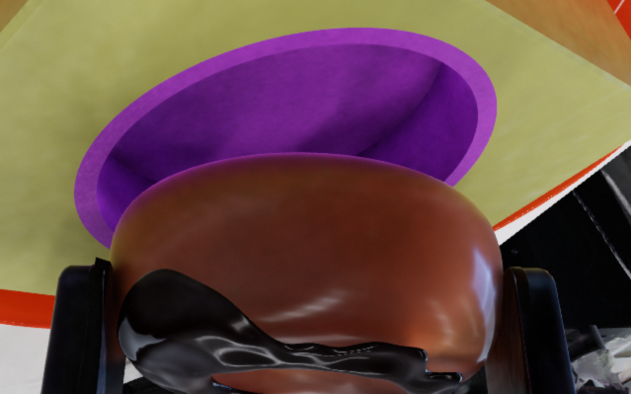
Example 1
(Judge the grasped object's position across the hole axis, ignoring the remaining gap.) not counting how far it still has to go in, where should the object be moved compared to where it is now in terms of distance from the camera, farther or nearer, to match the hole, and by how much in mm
nearer, 2.7 mm
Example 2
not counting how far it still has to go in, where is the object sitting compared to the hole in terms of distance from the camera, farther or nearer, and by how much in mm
farther, 2.7 mm
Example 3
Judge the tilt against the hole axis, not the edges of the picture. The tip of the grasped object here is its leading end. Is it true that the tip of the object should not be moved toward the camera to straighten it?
Yes
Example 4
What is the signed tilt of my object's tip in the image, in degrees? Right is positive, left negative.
16°
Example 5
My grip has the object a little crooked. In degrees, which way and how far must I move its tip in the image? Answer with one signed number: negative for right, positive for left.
16°
